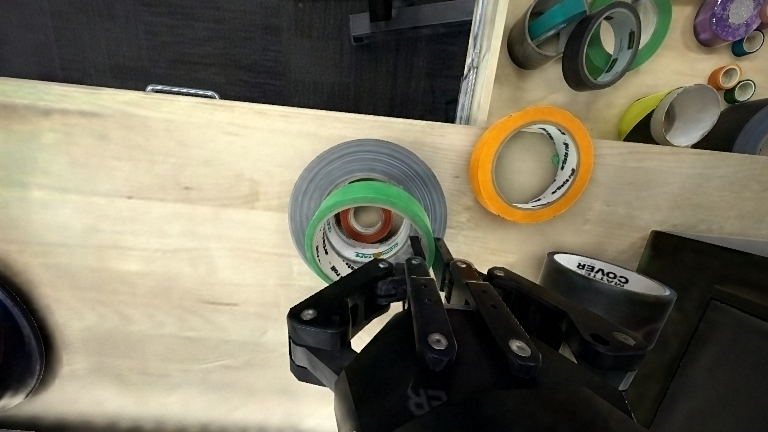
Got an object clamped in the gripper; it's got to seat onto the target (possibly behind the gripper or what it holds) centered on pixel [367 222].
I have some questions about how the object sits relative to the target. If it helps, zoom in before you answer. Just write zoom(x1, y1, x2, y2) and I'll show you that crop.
zoom(170, 40, 460, 330)
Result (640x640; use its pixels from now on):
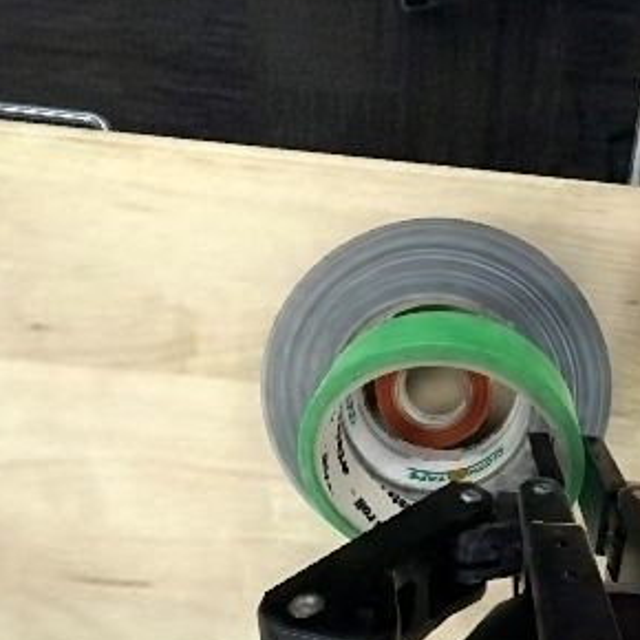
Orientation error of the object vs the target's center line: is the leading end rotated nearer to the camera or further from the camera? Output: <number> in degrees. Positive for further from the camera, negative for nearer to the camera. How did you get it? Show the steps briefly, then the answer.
If it were straight, the object would be seen about 18° from end-on
It's seen about 35° from end-on
Its rear end leans 35 - 18 = 17° further from the camera, so its leading end points nearer to the camera
Answer: -17
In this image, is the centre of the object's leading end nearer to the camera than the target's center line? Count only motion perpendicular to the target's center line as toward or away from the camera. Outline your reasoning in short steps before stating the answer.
Leading end at (446, 428), target at (436, 402)
Gap along the axis ≈ 19.4 mm
Pushed straight on, it lands at (449, 413)
Its miss has a component of 7.6 px further from the camera
Scale that way ≈ 2.43 px/mm
Offset = 7.6 / 2.43 = 3.1 mm
Answer: no
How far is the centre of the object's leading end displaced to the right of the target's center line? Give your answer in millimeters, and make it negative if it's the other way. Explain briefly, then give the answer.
Leading end at (446, 428), target at (436, 402)
Gap along the axis ≈ 19.4 mm
Pushed straight on, it lands at (449, 413)
Its miss has a component of 15.2 px to the right
Scale that way ≈ 2.52 px/mm
Offset = 15.2 / 2.52 = 6.0 mm
Answer: 6.0
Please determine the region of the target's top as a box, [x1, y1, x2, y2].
[260, 218, 611, 558]
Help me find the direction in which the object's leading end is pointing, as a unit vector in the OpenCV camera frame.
[0.04, -0.50, 0.87]
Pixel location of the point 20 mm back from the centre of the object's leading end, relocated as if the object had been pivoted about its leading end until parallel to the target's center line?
(442, 447)
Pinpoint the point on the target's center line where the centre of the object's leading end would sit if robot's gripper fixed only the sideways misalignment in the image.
(432, 416)
